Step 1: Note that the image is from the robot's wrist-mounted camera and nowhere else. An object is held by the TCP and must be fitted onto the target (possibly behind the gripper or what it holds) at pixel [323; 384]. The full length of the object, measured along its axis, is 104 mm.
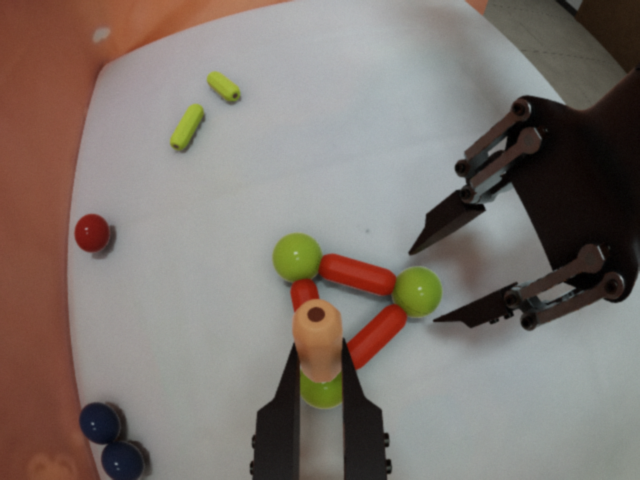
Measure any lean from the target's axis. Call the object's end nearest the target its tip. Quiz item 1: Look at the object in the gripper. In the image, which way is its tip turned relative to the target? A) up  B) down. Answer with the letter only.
B
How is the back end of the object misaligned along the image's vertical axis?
Tilted up
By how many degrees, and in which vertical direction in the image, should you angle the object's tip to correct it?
24° up
